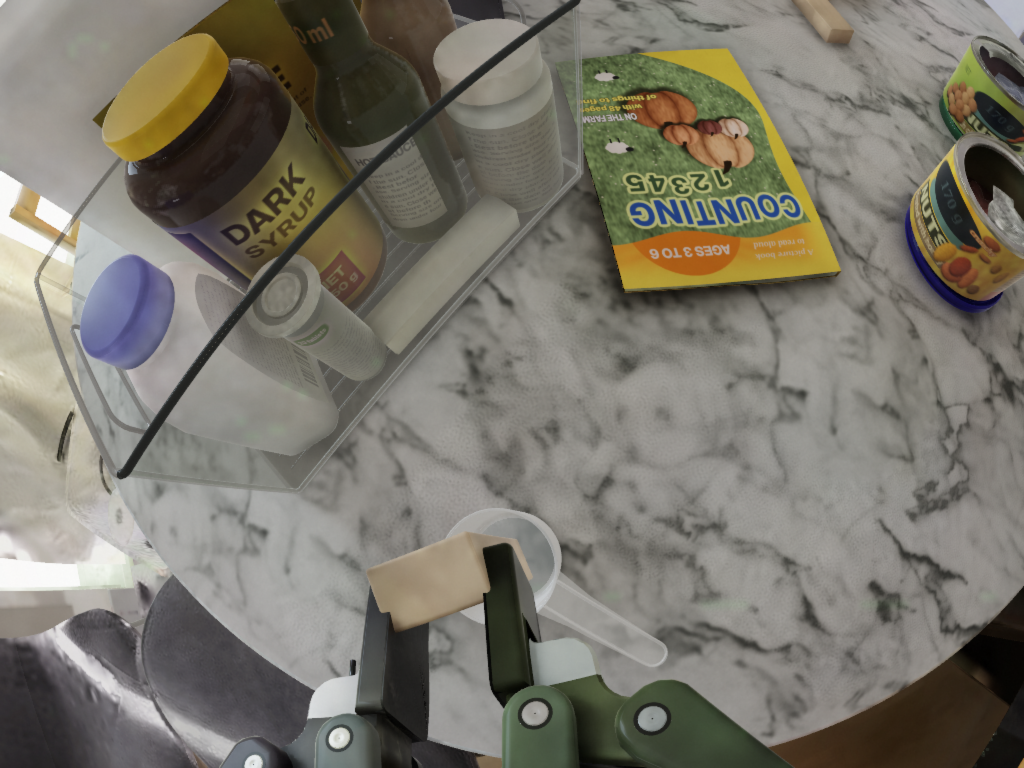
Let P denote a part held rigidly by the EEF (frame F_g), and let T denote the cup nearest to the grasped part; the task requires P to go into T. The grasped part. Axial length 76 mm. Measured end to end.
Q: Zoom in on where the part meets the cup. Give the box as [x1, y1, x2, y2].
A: [390, 450, 640, 700]
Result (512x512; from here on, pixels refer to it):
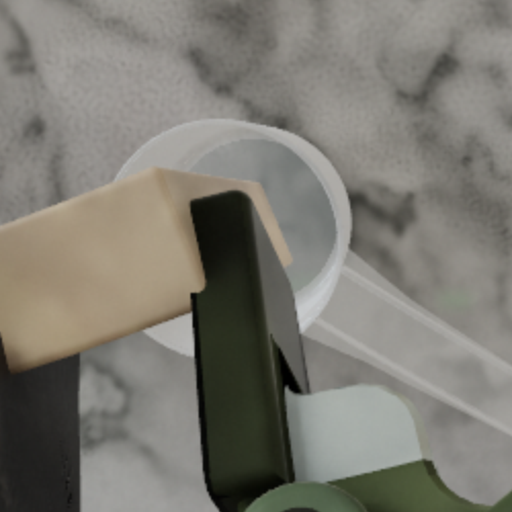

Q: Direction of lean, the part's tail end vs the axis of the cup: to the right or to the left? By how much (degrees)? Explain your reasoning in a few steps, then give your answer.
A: Leading end at (210,248)
50 mm back along its center line: (137,263)
If it were straight, that would be at (138,289)
The difference has a component of 0.9 px to the left
At about 7.74 px/mm, that's 0.9 / 7.74 = 0.1 mm
Its tail end leans asin(0.1 / 50) = 0° that way
=> 0 degrees

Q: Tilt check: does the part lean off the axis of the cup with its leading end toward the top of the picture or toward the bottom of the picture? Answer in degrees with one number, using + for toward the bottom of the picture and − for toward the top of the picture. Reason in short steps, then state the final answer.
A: Leading end at (210,248)
50 mm back along its center line: (137,263)
If it were straight, that would be at (138,289)
The difference has a component of 25.9 px toward the top of the picture
At about 7.72 px/mm, that's 25.9 / 7.72 = 3.4 mm
Its tail end leans asin(3.4 / 50) = 4° that way, so its leading end points toward the bottom of the picture
=> 4

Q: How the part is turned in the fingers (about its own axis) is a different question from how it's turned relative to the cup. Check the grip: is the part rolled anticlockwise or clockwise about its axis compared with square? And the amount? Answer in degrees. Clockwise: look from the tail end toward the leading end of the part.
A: Anticlockwise, 8 degrees
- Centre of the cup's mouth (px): (218,241)
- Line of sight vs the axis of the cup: 12 degrees
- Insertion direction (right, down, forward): [0.15, 0.25, 0.96]
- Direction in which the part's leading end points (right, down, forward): [0.15, 0.32, 0.94]
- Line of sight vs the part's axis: 11 degrees
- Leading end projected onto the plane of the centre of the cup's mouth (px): (228,238)
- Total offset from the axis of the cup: 1.9 mm
